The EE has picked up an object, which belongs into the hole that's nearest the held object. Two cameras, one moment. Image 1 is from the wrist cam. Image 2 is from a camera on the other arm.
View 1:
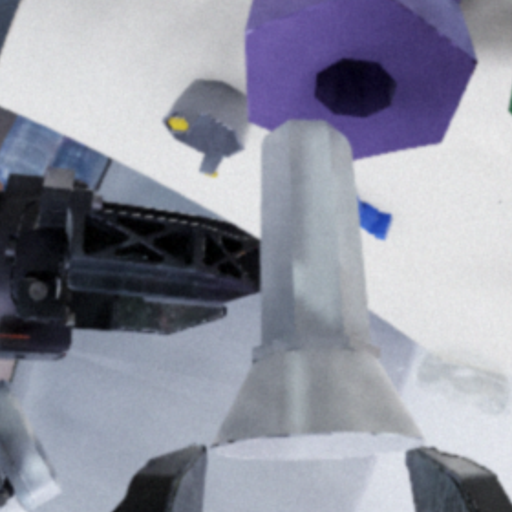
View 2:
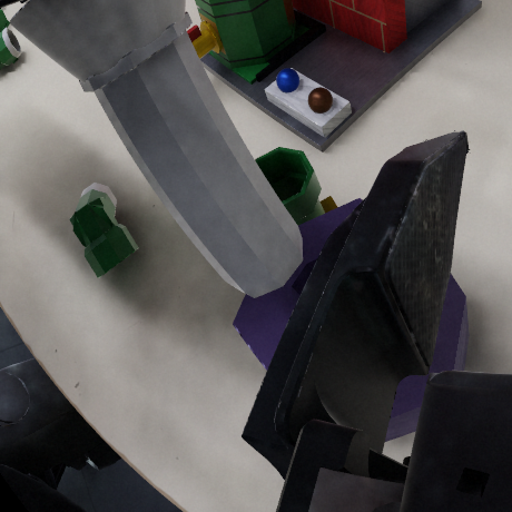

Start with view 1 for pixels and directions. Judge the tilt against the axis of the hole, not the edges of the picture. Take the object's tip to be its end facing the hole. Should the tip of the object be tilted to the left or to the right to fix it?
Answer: The tip should be tilted to the right.
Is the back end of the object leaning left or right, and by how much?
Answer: Right, 5°
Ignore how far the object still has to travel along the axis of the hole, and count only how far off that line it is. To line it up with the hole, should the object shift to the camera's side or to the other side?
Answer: the other side
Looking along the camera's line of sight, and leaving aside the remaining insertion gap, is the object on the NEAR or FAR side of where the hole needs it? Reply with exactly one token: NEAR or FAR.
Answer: NEAR
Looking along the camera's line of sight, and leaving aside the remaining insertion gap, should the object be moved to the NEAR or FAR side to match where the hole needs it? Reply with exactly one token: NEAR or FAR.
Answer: FAR
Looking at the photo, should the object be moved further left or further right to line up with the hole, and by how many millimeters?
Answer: Further right, 13.5 mm
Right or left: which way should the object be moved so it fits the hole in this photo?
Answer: right
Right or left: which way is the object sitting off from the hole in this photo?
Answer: left
